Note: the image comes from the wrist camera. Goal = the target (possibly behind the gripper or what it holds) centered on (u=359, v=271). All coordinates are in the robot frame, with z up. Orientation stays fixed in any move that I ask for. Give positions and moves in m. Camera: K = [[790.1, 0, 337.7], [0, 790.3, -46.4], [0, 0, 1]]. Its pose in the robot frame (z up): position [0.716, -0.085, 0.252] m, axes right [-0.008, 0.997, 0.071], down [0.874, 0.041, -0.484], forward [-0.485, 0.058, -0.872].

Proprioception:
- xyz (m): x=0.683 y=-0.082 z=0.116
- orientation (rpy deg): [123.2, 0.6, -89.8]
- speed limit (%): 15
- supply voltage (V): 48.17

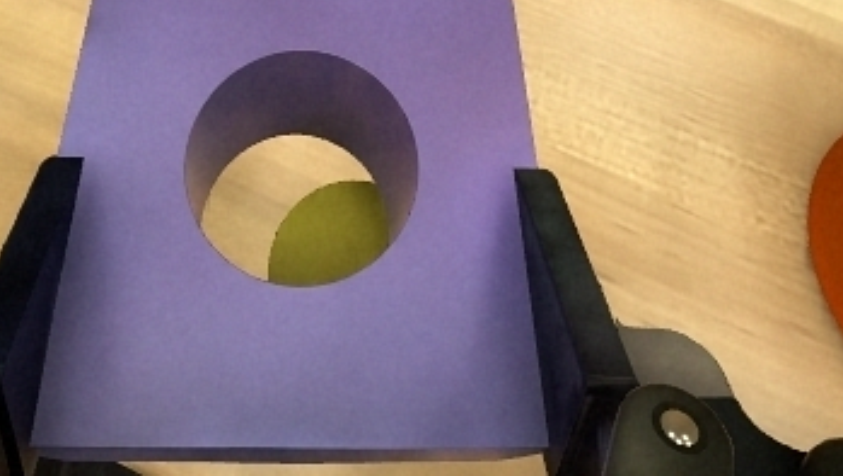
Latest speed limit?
15%
